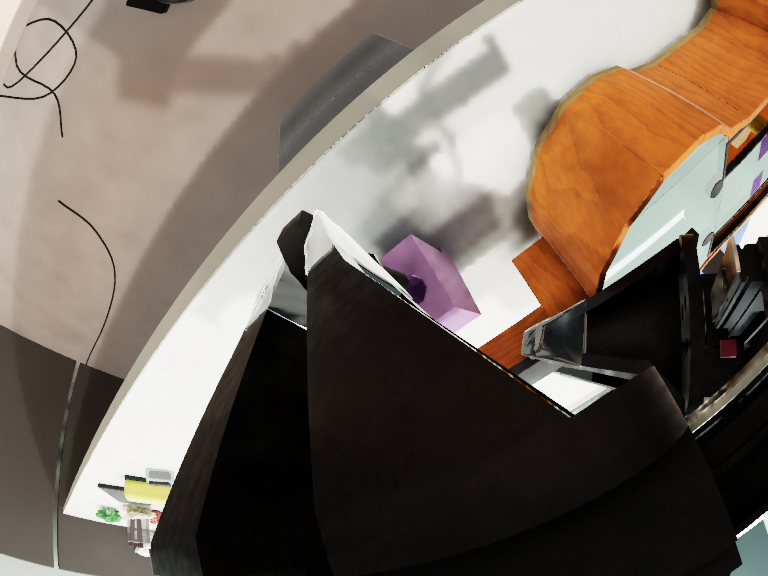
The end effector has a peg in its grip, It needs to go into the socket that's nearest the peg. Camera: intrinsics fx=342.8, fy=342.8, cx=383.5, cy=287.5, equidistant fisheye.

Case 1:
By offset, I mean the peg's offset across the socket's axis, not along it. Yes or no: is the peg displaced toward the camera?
No
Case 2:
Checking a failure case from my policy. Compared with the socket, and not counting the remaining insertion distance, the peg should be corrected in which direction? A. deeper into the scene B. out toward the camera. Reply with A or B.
B
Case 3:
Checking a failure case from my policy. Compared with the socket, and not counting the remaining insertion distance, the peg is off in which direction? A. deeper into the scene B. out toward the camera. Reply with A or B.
A
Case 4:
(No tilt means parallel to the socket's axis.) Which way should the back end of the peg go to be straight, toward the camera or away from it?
Away from the camera, by 6°.
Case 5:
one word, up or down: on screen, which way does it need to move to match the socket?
down
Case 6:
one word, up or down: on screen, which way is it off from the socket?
up
